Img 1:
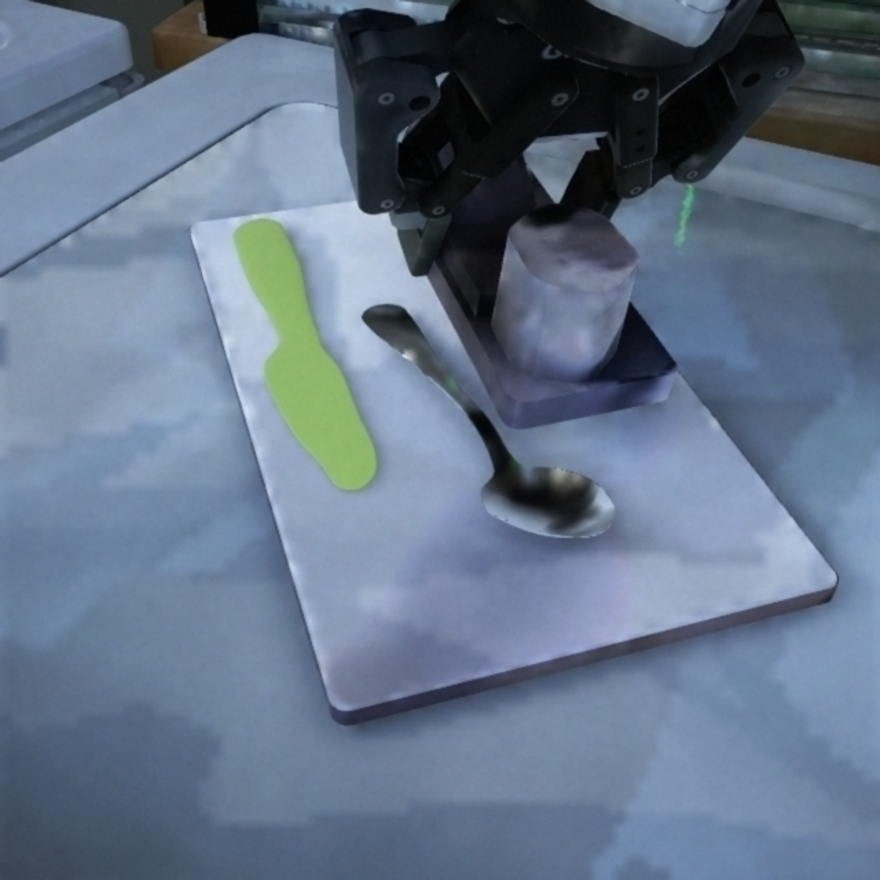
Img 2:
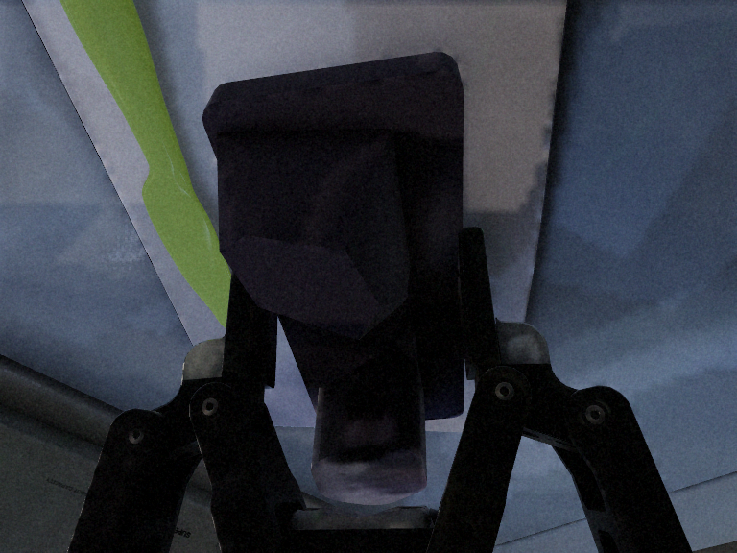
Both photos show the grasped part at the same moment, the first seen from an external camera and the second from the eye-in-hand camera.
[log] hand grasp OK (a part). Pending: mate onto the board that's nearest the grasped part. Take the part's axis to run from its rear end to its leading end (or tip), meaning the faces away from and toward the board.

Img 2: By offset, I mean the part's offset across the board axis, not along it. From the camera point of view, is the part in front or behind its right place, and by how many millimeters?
In front, 5.1 mm
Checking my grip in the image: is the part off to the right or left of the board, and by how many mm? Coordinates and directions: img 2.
Right, 19.0 mm
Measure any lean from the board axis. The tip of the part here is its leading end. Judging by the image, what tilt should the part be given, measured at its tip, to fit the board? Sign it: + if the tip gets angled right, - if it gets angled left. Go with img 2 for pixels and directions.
6.0°
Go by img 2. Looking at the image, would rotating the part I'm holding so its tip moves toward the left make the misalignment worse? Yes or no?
Yes
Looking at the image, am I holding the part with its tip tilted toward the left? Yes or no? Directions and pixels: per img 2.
Yes
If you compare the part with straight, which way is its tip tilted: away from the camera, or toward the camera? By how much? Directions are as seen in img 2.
Toward the camera, 4.1 degrees
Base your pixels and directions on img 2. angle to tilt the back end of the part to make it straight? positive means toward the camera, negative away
+4.1°
